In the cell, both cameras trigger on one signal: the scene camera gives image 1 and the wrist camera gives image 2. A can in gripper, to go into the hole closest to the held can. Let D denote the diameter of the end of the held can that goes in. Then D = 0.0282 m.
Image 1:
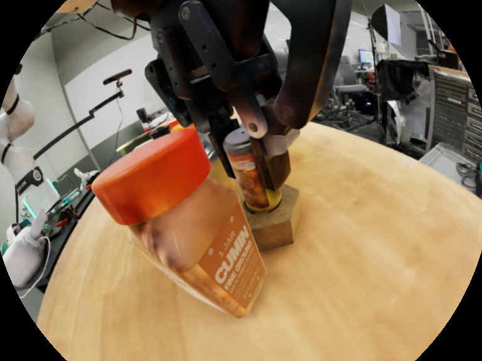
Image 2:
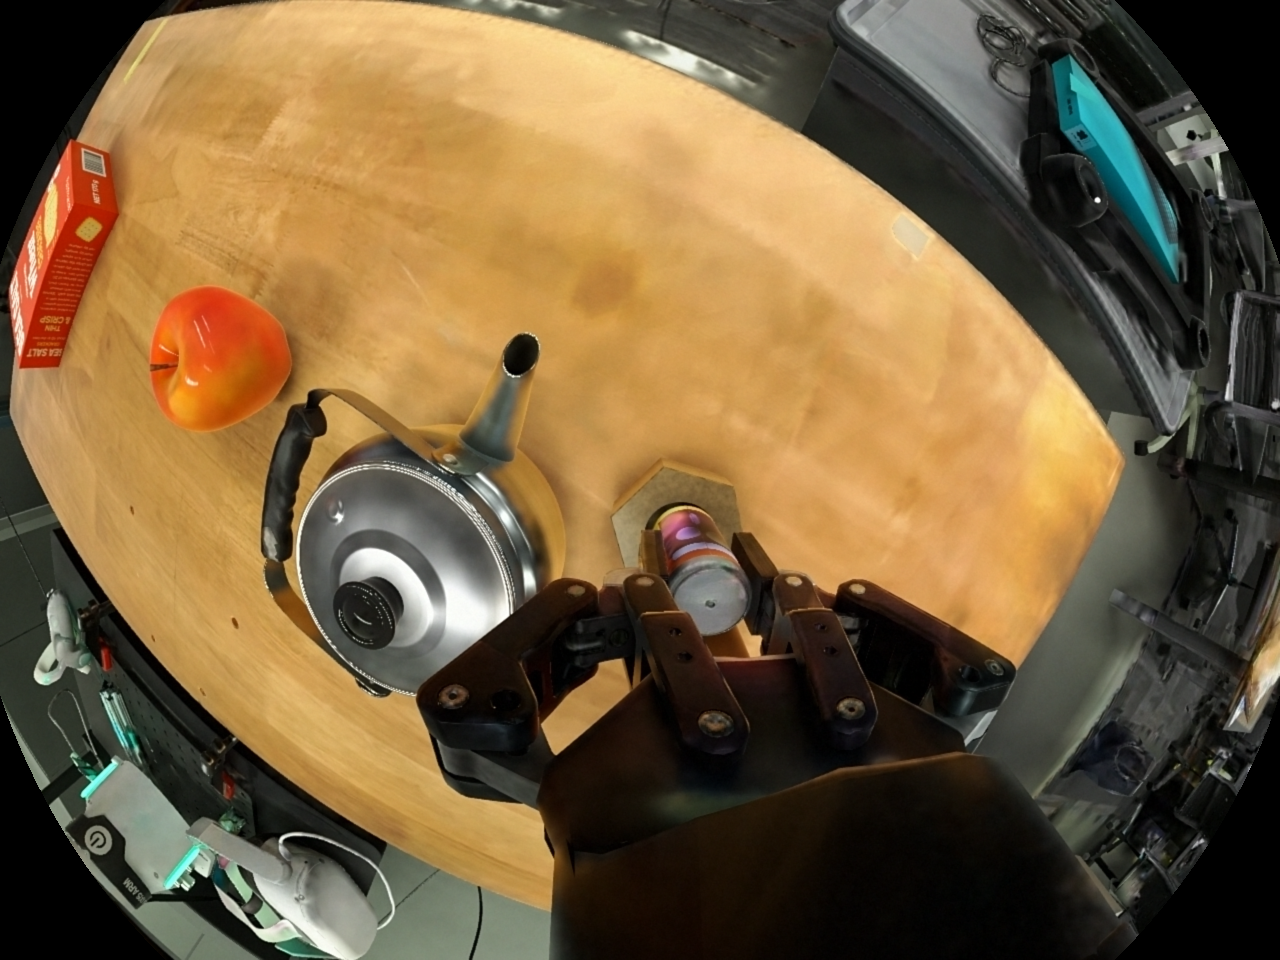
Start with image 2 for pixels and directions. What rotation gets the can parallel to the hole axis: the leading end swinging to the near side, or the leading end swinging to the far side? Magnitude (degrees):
6° to the far side
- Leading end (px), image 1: (264, 199)
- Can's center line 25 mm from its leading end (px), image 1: (255, 174)
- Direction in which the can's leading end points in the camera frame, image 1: [0.32, 0.75, 0.58]
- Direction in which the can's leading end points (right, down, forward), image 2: [-0.03, -0.28, 0.96]
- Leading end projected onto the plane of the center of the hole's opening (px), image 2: (684, 534)
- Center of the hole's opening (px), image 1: (262, 200)
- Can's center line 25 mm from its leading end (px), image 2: (692, 561)
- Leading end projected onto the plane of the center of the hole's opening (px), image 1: (264, 200)
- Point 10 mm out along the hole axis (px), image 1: (259, 190)
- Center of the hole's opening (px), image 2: (680, 536)
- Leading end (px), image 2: (684, 535)
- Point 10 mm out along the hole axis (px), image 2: (682, 543)

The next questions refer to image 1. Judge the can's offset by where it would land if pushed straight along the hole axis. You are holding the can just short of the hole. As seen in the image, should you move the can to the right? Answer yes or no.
No

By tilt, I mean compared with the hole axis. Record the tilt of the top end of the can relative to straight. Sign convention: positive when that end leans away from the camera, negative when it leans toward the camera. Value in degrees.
-5°

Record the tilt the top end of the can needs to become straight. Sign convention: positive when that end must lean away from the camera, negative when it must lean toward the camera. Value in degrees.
5°
